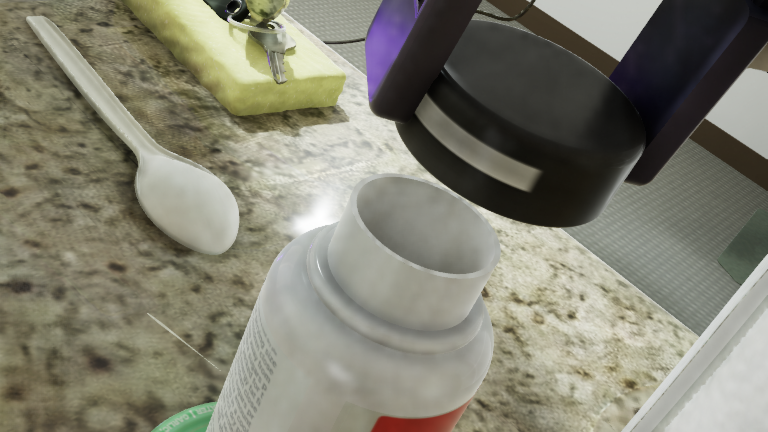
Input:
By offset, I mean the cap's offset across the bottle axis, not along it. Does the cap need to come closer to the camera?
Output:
No.
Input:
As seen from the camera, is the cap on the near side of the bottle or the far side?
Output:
near
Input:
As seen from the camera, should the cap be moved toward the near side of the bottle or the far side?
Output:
far
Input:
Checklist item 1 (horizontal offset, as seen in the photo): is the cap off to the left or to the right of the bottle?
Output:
Right
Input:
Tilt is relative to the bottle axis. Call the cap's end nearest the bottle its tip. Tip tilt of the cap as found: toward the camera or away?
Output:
As found, the tip is tilted 2.7° away from the camera.
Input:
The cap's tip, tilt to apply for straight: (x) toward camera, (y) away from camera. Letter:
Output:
x
